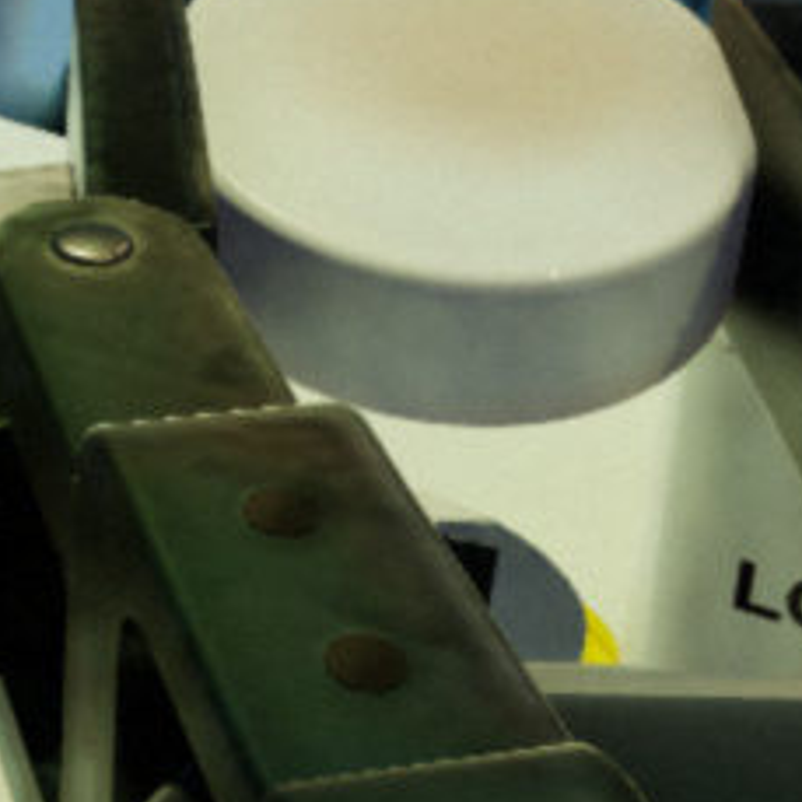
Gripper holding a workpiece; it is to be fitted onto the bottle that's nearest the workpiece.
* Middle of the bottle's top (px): (341, 579)
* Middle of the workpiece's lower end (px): (439, 221)
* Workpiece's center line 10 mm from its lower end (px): (453, 107)
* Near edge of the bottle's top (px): (321, 707)
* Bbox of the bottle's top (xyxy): [99, 467, 583, 715]
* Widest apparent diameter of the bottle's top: 490 px
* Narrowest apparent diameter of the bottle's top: 234 px
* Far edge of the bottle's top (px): (357, 474)
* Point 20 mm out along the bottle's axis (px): (375, 318)
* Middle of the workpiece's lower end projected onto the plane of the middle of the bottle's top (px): (390, 586)
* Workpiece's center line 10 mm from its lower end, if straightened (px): (458, 83)
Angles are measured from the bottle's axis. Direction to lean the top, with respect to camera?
Away from the camera.
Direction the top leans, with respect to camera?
Toward the camera.
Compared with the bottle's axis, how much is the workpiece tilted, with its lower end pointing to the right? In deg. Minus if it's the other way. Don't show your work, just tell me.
1
